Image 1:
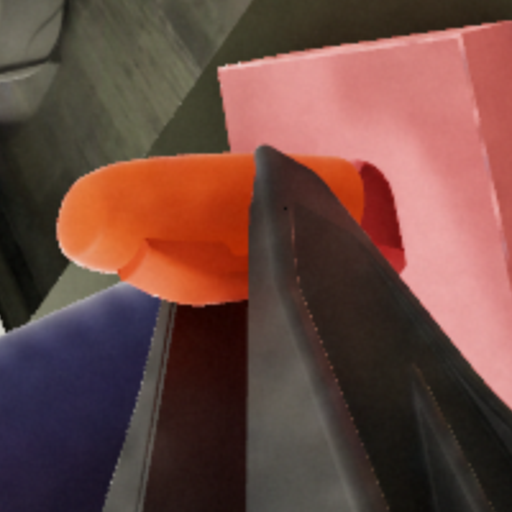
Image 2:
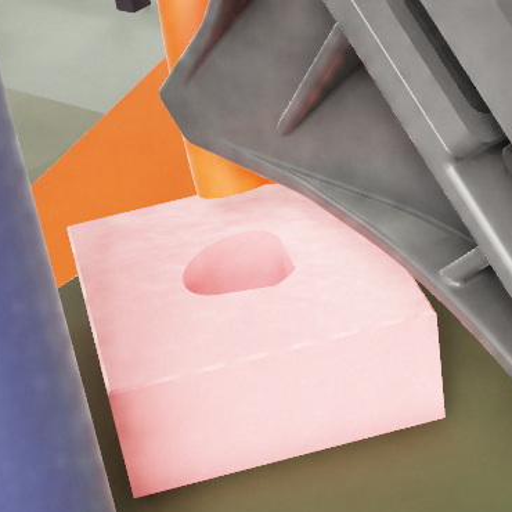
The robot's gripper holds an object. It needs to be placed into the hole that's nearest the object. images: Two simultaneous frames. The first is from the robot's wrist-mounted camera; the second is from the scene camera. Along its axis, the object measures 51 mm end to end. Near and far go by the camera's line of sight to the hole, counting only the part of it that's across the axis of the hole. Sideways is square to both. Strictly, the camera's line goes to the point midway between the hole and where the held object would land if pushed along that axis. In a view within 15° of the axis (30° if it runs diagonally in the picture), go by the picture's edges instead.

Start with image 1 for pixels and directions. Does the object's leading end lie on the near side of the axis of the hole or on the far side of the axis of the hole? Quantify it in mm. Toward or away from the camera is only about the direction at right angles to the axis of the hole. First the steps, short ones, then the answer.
Image 1: leading end at x=323, y=219, hole at x=353, y=220
Image 2: leading end at x=247, y=181, hole at x=237, y=263
Let g be the gap along the axis, d the offset away from image 1's camera, and s the offset downward in image 1
s ≈ -2.6 mm
In image 1 it looks 4.7 mm out along the axis: 0.65 g + 0.76 d + 0.01 s = 4.7
In image 2 it looks 16.0 mm out along the axis: 0.85 g - 0.24 d - 0.46 s = 16.0
Solving: g = 15.4 mm, d = -7.0 mm
So: Near side, 7.0 mm
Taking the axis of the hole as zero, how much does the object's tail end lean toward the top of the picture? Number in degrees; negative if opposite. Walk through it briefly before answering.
Leading end at x=323, y=219
50 mm back along its center line: x=83, y=221
If it were straight, that would be at x=90, y=331
The difference has a component of 102.2 px toward the top of the picture
At about 8.04 px/mm, that's 102.2 / 8.04 = 12.7 mm
Its tail end leans asin(12.7 / 50) = 15° that way, so its leading end points toward the bottom of the picture
So: 15
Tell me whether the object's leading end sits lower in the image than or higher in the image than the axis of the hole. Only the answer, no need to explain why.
Higher
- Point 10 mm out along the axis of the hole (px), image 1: x=323, y=236
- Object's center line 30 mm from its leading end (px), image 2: x=213, y=34
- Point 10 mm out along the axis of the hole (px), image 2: x=230, y=221
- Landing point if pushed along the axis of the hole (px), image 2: x=258, y=245
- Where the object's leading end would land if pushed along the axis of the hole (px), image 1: x=372, y=195
